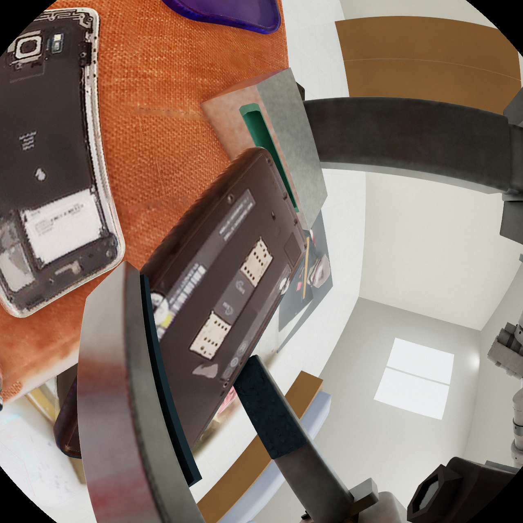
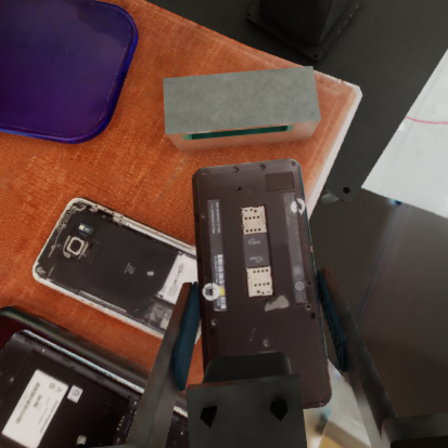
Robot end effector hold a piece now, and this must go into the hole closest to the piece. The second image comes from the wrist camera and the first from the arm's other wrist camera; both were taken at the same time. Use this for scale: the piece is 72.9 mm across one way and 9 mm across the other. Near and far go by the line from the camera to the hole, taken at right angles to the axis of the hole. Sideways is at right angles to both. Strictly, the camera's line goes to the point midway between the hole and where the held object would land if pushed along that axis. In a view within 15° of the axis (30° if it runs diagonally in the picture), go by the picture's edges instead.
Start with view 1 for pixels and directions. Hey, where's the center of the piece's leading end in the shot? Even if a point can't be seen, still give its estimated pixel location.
x=285, y=201
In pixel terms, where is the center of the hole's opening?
x=272, y=164
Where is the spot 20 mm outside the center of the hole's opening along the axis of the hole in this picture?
x=257, y=182
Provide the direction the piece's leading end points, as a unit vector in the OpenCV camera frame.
[0.48, -0.79, 0.38]
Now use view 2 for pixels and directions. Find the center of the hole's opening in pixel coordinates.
x=238, y=132
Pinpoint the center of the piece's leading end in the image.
x=245, y=164
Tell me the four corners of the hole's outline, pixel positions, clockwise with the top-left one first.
x=186, y=134, x=288, y=125, x=286, y=131, x=190, y=139
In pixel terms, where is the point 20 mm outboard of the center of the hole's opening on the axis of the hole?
x=240, y=157
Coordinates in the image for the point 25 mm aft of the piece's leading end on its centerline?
x=249, y=200
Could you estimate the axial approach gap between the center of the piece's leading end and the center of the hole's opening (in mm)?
30.8 mm
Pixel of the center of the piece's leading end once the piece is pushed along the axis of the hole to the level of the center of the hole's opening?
x=241, y=121
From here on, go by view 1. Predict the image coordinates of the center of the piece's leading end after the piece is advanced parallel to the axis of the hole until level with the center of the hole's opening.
x=307, y=168
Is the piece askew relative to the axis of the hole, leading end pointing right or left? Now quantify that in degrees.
0 deg
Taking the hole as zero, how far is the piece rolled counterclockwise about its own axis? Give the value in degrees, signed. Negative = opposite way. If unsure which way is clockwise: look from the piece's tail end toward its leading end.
2
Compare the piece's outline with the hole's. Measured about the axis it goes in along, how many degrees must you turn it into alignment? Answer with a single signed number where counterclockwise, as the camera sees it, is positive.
-2 degrees
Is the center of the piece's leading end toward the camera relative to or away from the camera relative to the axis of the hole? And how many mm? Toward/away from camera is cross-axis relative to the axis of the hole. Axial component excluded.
Toward, 15.0 mm
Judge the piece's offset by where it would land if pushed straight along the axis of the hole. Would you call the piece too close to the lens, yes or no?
Yes
